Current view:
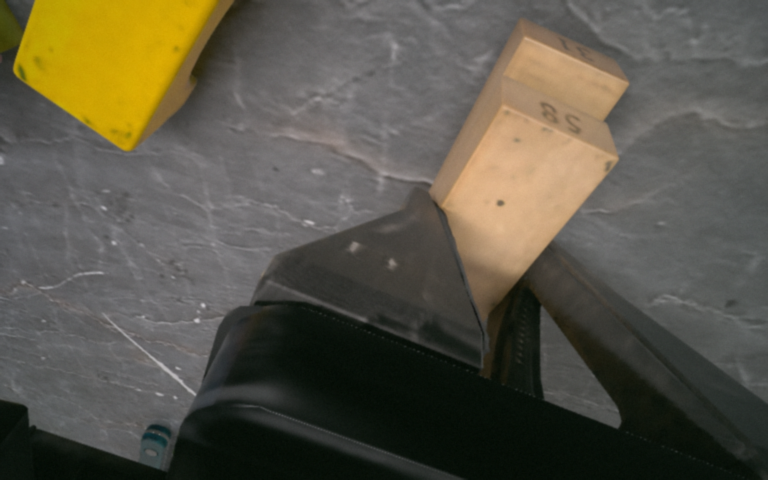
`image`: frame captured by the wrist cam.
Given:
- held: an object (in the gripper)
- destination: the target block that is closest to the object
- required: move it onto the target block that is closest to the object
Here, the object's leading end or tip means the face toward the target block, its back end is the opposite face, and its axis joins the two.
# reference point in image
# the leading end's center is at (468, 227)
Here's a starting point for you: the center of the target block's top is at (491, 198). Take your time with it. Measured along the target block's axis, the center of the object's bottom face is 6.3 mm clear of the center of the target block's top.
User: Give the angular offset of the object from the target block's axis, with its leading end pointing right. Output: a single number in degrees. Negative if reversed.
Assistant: +1
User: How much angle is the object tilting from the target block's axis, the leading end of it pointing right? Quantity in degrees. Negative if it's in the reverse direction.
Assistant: +1
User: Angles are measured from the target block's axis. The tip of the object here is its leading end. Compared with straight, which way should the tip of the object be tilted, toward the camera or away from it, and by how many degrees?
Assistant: Away from the camera, 2°
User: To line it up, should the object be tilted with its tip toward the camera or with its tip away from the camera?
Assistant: Tilt it 2° with its tip away from the camera.
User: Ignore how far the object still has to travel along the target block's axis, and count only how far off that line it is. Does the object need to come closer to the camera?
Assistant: Yes.
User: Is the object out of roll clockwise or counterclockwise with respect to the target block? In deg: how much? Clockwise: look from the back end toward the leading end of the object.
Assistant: clockwise, 1°
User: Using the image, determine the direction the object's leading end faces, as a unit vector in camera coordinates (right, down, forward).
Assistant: [0.16, -0.63, 0.76]
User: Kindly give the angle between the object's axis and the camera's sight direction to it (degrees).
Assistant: 38°
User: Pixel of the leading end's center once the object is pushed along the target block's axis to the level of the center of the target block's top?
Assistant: (469, 213)
